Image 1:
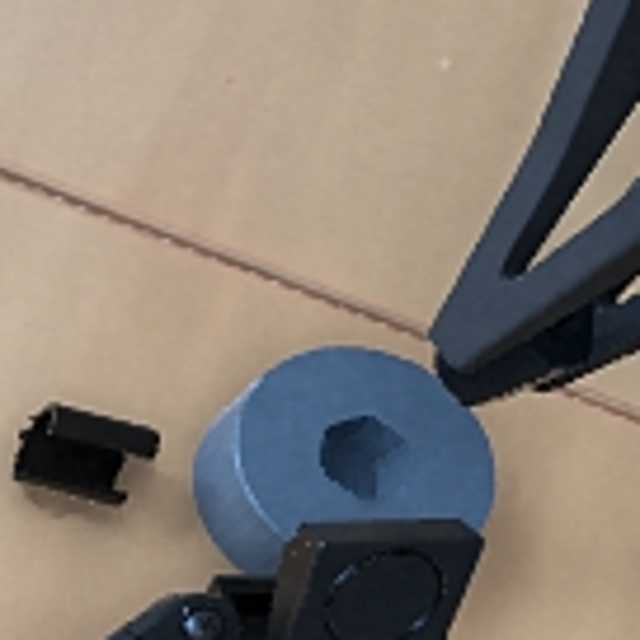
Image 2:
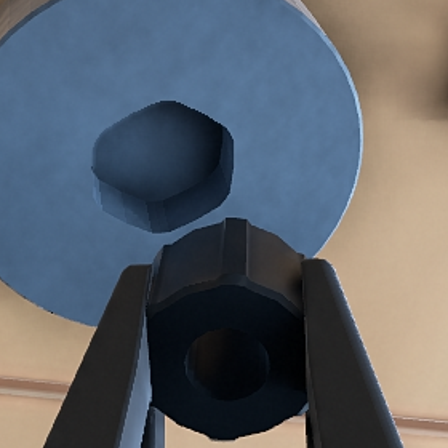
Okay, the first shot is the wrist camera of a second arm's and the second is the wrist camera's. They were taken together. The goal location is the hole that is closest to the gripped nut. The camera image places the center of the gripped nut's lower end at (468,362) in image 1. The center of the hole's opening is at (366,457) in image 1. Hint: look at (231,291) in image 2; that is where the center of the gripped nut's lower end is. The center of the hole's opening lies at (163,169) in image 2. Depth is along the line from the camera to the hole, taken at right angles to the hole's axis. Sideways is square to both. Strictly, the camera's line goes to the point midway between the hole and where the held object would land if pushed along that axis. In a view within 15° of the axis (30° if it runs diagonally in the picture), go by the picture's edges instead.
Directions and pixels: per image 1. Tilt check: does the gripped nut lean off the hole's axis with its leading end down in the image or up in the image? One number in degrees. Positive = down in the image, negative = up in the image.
-14

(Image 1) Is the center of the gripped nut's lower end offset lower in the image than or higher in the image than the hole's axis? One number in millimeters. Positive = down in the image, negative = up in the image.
-3.7

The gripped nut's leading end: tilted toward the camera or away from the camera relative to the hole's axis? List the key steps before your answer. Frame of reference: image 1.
If it were straight, the gripped nut would be seen about 54° from end-on
It's seen about 58° from end-on
Its rear end leans 58 - 54 = 4° away from the camera, so its leading end points toward the camera
Final answer: Toward

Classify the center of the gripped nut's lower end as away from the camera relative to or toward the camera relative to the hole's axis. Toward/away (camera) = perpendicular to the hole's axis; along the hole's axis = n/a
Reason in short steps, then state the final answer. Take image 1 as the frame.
Image 1: leading end at (468,362), hole at (366,457)
Image 2: leading end at (231,291), hole at (163,169)
Let g be the gap along the axis, d the offset away from image 1's camera, and s the offset downward in image 1
s ≈ -3.7 mm
In image 1 it looks 21.9 mm out along the axis: 0.77 g + 0.64 d = 21.9
In image 2 it looks 4.6 mm across the axis (right is positive): -0.82 d - 0.57 s = 4.6
Solving: g = 31.0 mm, d = -3.0 mm
Final answer: Toward
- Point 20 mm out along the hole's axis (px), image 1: (443,401)
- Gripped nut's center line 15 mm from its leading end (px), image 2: (227,360)
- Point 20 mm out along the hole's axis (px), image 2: (181,243)
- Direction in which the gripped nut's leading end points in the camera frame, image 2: [0.03, -0.35, 0.94]
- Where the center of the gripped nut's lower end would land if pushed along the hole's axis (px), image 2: (194,169)
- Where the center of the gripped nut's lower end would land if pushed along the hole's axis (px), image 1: (346,452)
